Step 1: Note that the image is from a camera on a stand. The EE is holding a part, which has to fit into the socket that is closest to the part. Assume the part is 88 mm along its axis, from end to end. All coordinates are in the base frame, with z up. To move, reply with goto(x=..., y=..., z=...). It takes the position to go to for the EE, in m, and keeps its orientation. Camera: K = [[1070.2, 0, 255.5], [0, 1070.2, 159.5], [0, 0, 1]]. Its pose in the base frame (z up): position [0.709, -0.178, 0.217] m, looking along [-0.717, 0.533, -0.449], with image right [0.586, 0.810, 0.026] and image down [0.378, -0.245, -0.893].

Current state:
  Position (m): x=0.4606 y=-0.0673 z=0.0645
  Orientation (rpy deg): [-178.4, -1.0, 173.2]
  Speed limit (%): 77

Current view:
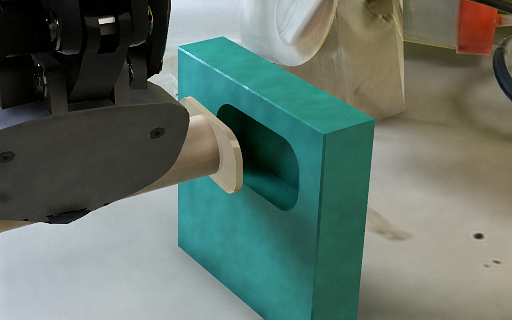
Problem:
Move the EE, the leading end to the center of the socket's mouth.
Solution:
goto(x=0.4751, y=-0.0618, z=0.0645)

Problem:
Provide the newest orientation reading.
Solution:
[-178.4, -1.0, 173.2]
